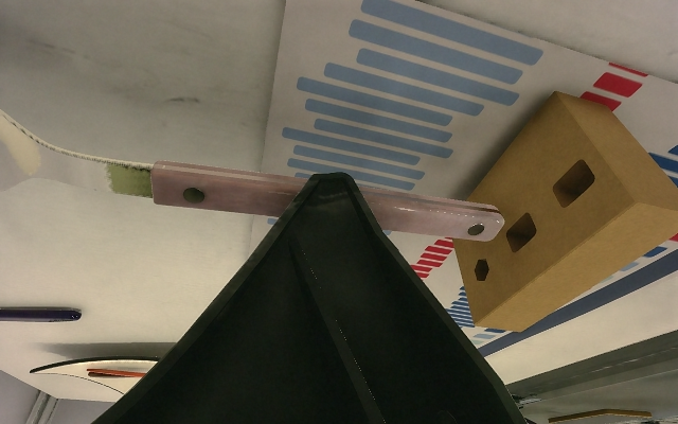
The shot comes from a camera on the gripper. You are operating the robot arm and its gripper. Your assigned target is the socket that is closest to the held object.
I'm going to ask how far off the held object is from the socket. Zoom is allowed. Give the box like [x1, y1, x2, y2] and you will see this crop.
[380, 90, 620, 330]
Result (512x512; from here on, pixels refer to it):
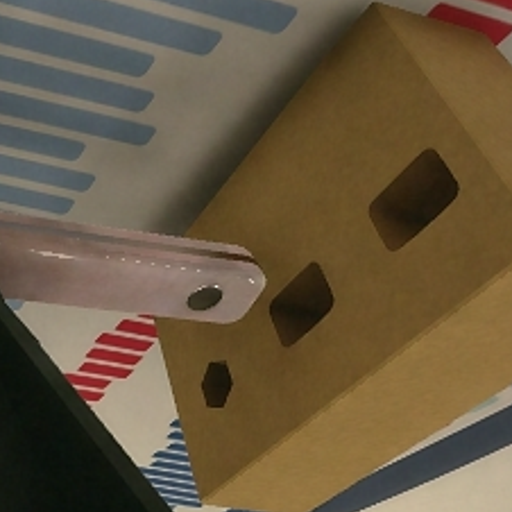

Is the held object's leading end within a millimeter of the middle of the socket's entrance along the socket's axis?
no

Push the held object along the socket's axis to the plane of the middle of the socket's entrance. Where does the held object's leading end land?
(306, 298)

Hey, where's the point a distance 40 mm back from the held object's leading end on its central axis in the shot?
(32, 259)

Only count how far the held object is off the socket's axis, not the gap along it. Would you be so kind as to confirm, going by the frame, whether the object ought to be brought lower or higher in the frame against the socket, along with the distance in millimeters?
Lower, 1 mm

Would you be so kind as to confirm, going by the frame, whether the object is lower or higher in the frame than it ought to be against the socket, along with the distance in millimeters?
Higher, 1 mm

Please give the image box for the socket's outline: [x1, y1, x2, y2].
[266, 256, 338, 353]

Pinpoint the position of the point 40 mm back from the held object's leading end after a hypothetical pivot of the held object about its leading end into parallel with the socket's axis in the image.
(31, 244)

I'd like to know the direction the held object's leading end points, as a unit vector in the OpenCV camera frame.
[0.97, 0.12, 0.23]

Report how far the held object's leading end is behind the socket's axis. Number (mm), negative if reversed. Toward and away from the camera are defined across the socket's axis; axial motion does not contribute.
-1

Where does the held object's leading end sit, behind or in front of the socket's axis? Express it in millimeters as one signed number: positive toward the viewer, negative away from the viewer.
1

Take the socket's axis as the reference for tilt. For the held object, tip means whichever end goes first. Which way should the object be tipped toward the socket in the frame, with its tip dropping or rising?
dropping

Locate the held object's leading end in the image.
(253, 287)

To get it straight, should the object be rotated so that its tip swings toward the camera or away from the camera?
Toward the camera

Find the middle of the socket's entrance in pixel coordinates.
(300, 305)

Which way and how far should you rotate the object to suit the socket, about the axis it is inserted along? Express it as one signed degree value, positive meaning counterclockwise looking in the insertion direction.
-8°
